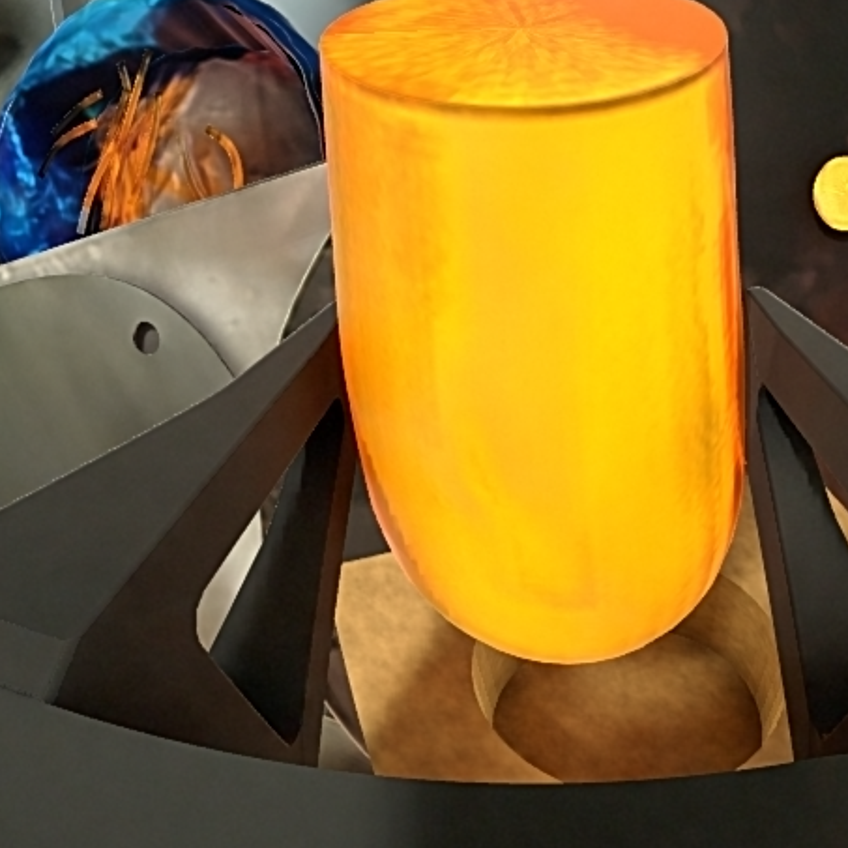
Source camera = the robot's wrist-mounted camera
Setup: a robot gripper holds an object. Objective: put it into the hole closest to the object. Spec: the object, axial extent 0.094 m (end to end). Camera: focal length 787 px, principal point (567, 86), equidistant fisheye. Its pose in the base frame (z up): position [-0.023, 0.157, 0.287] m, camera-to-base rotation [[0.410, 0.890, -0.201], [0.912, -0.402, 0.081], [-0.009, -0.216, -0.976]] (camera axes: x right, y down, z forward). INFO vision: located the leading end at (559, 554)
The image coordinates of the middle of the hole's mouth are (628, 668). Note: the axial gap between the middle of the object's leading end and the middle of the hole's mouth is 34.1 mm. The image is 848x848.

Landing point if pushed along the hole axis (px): (568, 642)

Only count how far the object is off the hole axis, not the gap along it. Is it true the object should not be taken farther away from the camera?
Yes

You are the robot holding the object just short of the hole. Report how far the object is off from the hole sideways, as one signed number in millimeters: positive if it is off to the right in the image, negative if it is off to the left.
-12 mm

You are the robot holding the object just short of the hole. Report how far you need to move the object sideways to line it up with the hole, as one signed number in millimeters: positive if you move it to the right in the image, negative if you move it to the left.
+12 mm

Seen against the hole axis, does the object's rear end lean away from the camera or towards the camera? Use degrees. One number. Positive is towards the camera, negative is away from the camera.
0

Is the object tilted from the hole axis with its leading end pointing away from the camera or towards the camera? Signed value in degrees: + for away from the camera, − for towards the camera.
0

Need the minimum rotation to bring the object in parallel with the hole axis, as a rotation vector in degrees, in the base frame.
[0, 0, 0]

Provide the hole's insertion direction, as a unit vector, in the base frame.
[0.77, -0.30, -0.56]

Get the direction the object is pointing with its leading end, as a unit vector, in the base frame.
[0.77, -0.30, -0.56]
